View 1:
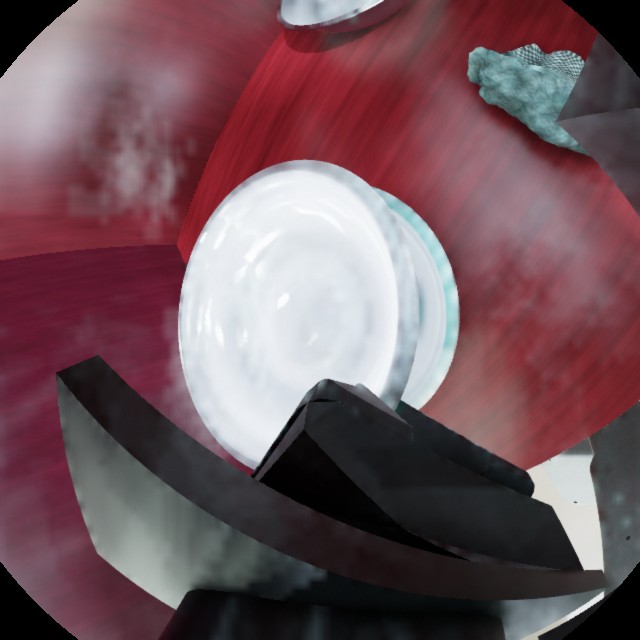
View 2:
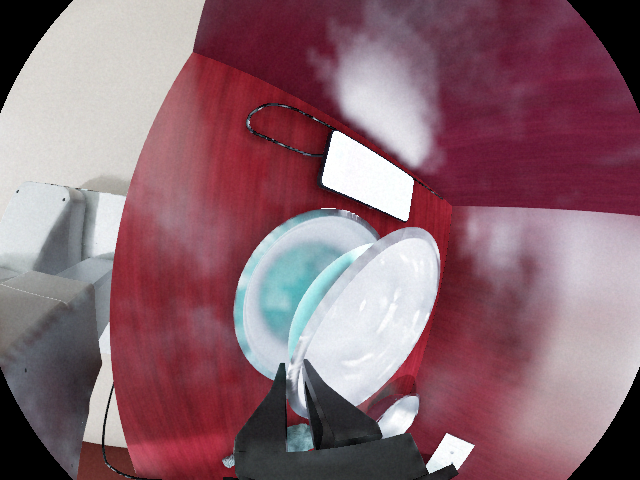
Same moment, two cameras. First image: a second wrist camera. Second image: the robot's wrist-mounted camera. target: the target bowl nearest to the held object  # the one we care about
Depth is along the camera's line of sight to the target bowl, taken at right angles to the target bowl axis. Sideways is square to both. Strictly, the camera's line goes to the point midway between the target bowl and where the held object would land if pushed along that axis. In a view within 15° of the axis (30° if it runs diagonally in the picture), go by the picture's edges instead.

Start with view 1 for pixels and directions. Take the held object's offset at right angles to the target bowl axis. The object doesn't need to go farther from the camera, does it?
No, it doesn't.
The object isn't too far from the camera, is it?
Yes, it is.
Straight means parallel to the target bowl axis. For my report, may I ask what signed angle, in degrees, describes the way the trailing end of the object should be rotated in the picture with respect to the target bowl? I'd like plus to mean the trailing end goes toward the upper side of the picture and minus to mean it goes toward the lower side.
-11°
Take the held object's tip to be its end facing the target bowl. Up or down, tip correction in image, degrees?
Up 11°
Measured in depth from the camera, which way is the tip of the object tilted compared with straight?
Away from the camera
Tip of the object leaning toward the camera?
No
